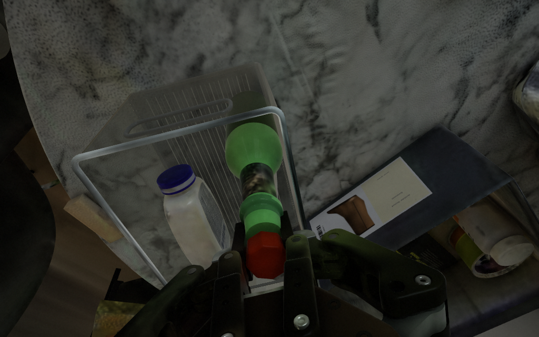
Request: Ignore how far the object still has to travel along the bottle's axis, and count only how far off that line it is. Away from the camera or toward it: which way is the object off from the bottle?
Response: away
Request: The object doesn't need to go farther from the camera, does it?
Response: No, it doesn't.
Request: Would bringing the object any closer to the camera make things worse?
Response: No
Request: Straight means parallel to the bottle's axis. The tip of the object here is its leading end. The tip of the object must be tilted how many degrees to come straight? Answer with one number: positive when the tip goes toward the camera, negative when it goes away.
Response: +14.7°
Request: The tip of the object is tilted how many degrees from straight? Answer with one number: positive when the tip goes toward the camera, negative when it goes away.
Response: -14.7°
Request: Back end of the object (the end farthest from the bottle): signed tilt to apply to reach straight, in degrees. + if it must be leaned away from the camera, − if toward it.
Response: 14.7°
